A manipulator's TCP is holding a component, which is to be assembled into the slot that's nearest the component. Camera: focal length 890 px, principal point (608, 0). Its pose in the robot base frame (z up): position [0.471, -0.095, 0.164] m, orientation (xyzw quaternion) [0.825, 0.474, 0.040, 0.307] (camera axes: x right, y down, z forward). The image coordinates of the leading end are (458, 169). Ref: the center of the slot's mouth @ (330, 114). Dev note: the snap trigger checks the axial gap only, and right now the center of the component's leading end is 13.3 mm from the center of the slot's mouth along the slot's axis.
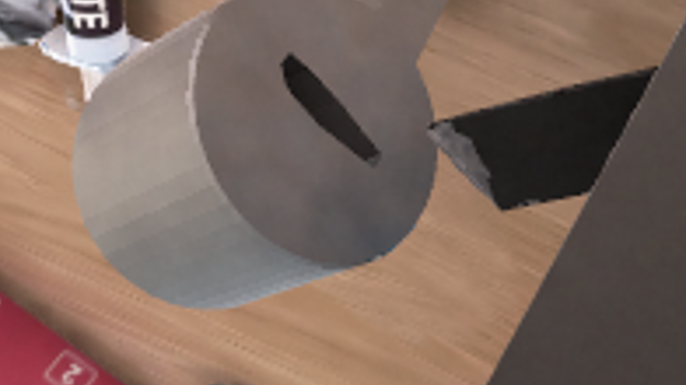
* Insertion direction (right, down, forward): [-0.81, 0.36, 0.47]
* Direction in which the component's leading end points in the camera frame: [-0.83, 0.26, 0.50]
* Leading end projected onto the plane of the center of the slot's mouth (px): (382, 198)

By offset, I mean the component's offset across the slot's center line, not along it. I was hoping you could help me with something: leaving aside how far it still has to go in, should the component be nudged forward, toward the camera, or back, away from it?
forward

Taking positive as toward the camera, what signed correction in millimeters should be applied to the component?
+3 mm

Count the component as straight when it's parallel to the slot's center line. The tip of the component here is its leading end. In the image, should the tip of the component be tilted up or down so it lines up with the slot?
down

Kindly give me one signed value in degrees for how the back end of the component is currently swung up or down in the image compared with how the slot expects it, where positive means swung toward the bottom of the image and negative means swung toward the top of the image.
+6°

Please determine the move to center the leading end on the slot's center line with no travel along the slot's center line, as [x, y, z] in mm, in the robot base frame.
[-12.2, 0.0, -3.1]

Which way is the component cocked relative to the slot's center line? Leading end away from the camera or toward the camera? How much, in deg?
Away, 2°

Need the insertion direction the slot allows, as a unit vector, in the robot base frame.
[0.00, -1.00, 0.00]
